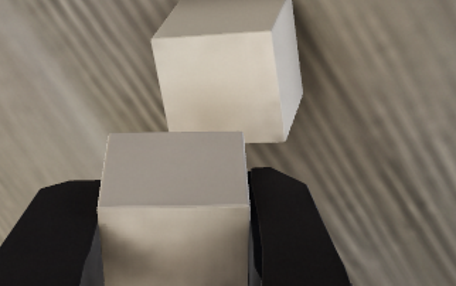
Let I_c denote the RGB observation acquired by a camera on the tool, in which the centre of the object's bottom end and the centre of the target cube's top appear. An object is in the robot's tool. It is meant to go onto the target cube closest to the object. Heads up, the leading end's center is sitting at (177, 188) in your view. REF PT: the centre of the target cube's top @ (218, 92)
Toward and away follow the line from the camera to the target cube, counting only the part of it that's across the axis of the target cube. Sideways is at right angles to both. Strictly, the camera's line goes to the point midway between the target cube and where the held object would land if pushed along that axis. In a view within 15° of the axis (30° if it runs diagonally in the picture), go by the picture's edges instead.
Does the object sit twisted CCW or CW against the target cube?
It sits twisted 9° CW.
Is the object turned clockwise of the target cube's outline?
Yes.
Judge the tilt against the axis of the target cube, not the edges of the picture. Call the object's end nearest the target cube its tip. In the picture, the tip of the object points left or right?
left
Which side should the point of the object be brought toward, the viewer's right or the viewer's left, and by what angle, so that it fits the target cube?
The viewer's right, 15°
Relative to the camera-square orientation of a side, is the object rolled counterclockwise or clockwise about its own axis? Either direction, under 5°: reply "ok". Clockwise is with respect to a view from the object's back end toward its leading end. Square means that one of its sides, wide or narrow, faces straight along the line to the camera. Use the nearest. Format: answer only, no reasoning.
ok
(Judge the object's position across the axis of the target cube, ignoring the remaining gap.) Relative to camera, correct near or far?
Near
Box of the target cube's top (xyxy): [148, 31, 286, 146]
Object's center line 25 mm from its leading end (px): (176, 258)
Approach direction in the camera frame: [0.25, -0.52, 0.82]
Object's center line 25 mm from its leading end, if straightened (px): (143, 253)
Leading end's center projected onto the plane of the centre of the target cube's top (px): (211, 123)
